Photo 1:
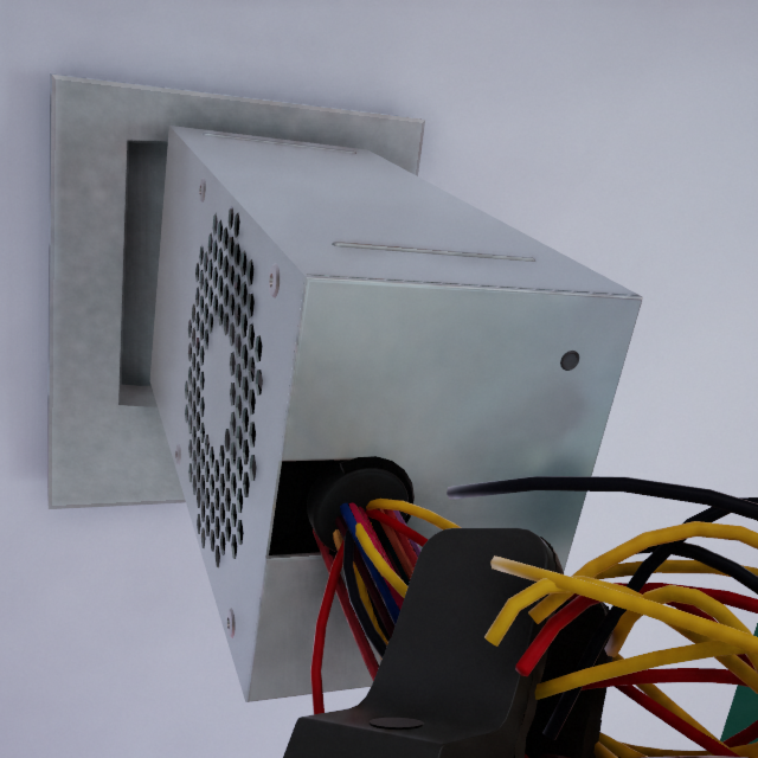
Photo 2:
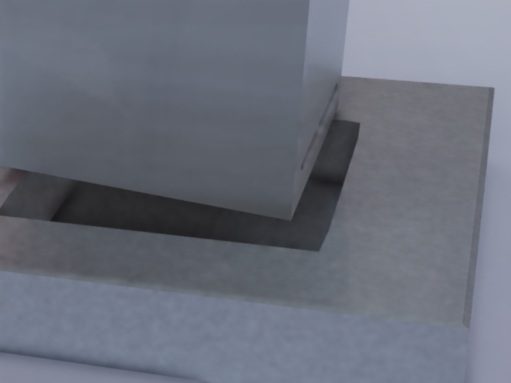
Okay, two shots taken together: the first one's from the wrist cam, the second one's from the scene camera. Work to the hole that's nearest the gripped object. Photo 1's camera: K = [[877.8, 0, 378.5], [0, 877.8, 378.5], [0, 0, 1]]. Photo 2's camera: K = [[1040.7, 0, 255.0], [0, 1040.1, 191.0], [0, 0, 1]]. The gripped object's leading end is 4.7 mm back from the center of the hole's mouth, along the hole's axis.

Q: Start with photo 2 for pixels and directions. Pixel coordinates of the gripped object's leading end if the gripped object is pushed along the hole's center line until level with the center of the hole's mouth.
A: x=174, y=147
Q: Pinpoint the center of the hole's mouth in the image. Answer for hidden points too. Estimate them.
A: x=189, y=165
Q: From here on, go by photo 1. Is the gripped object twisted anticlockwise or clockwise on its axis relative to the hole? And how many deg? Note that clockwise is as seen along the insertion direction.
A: clockwise, 1°
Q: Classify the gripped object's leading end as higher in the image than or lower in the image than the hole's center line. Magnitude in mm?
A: higher, 5.8 mm
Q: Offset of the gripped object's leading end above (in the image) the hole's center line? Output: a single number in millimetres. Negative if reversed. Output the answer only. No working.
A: 5.8
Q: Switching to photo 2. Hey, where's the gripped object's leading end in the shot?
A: x=173, y=133
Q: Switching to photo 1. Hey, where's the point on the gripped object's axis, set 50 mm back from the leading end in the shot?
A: x=297, y=318
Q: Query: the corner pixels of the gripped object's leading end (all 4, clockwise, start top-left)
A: x=169, y=125, x=367, y=149, x=330, y=383, x=149, y=381
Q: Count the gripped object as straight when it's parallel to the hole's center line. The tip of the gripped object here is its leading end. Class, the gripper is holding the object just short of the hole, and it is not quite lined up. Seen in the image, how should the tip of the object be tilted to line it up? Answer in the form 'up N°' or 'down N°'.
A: down 5°
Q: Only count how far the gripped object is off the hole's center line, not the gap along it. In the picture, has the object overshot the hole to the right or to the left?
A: It has overshot to the right.
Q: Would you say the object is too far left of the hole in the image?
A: No
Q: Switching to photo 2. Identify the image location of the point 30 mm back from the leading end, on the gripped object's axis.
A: x=174, y=36
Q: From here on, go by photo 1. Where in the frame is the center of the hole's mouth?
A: x=227, y=283
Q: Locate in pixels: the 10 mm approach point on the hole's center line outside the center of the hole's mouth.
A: x=233, y=290
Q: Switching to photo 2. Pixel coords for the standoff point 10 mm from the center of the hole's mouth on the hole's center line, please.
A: x=187, y=134
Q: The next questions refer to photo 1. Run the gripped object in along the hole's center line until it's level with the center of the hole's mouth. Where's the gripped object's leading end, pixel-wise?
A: x=254, y=263
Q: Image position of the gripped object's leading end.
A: x=257, y=266
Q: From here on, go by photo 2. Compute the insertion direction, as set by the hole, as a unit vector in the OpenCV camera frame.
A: [0.03, 0.84, 0.54]
